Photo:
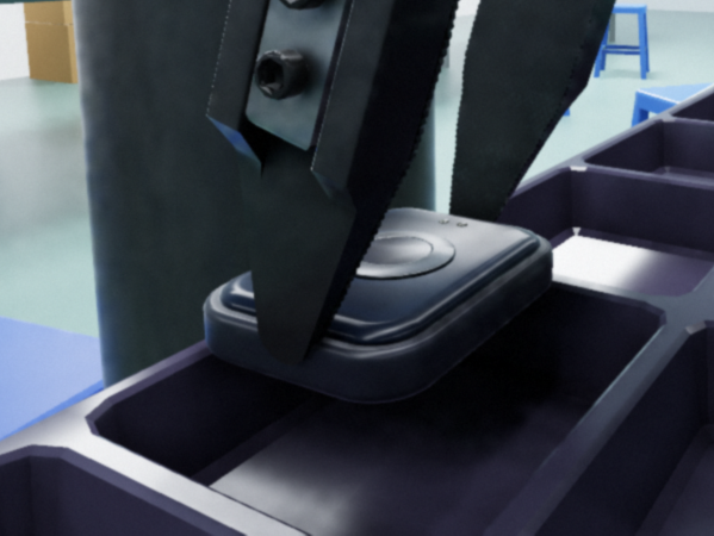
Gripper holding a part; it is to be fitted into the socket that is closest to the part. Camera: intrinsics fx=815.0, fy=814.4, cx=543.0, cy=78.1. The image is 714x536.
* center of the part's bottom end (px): [394, 312]
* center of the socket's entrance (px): [413, 357]
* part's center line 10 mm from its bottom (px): [393, 254]
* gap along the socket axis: 0 mm
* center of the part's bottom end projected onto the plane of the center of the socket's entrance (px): [394, 313]
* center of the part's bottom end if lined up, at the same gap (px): [413, 355]
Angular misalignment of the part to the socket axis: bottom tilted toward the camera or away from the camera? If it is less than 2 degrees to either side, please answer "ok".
ok
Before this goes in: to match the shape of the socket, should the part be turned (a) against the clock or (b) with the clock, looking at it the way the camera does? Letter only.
b
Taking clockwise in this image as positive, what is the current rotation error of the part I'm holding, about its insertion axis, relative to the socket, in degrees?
-2°
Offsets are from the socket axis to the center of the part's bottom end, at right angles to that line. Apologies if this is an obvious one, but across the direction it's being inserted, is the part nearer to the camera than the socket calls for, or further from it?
further
